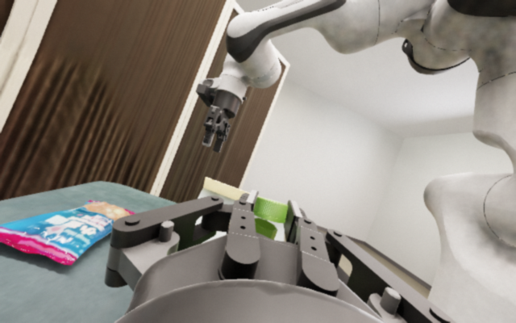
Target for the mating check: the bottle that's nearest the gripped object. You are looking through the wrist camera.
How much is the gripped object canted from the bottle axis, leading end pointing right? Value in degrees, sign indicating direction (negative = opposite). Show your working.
Leading end at (268, 217)
10 mm back along its center line: (271, 206)
If it were straight, that would be at (272, 207)
The difference has a component of 1.5 px left
At about 1.11 px/mm, that's 1.5 / 1.11 = 1.4 mm
Its tail end leans asin(1.4 / 10) = 8° that way, so its leading end points right
So: 8
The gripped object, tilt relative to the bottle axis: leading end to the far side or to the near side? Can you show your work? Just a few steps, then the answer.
If it were straight, the gripped object would be seen about 74° from end-on
It's seen about 82° from end-on
Its tail end leans 82 - 74 = 8° to the far side, so its leading end points to the near side
So: Near side
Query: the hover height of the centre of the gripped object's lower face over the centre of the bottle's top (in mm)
7.1
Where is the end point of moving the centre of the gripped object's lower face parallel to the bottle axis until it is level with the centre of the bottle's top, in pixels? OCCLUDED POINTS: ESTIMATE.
(265, 225)
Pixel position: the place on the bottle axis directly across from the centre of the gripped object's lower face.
(267, 216)
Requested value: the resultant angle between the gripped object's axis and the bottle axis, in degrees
11
